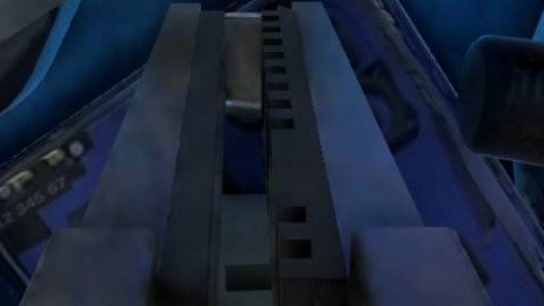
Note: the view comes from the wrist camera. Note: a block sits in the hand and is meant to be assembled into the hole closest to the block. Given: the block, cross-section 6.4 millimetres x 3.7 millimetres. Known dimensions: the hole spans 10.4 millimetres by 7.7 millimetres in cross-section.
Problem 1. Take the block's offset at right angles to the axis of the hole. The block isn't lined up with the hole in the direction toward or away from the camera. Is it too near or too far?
Too far

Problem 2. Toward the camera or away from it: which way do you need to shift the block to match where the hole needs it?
Toward

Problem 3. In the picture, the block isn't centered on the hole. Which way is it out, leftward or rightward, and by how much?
Leftward, 2 mm

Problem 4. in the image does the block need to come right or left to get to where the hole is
right

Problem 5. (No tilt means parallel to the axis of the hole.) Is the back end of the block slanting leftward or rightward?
It slants rightward.
